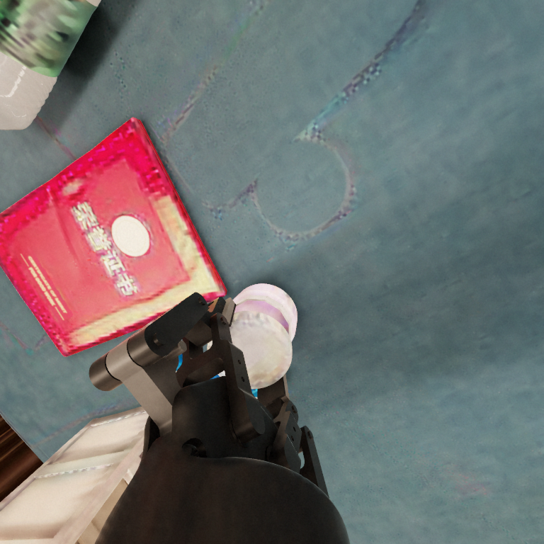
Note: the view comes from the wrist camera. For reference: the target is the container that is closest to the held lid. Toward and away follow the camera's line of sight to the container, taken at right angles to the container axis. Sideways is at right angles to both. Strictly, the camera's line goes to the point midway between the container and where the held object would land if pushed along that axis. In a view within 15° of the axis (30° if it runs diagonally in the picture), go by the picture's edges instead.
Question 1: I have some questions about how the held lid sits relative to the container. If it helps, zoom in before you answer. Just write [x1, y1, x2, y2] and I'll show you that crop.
[180, 280, 340, 440]
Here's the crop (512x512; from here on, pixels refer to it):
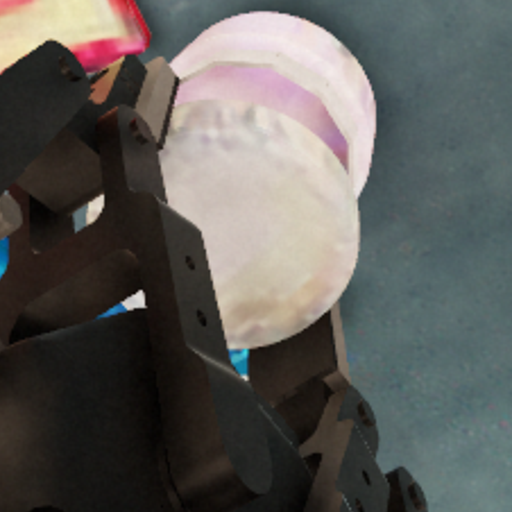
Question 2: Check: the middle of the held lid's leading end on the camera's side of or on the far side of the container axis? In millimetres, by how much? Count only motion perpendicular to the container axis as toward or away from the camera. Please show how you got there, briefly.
Leading end at [226, 215], container at [248, 161]
Gap along the axis ≈ 17.8 mm
Pushed straight on, it lands at [246, 175]
Its miss has a component of 14.1 px away from the camera
Scale that way ≈ 3.46 px/mm
Offset = 14.1 / 3.46 = 4.1 mm
Answer: 4.1 mm to the far side
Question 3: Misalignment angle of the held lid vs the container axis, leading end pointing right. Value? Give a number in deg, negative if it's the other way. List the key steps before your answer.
Leading end at [226, 215]
10 mm back along its center line: [219, 243]
If it were straight, that would be at [213, 241]
The difference has a component of 6.9 px right
At about 4.61 px/mm, that's 6.9 / 4.61 = 1.5 mm
Its rear end leans asin(1.5 / 10) = 9° that way, so its leading end points left
Answer: -9
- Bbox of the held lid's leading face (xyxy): [96, 97, 358, 320]
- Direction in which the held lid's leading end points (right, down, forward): [0.06, -0.33, 0.94]
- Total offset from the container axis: 4.2 mm
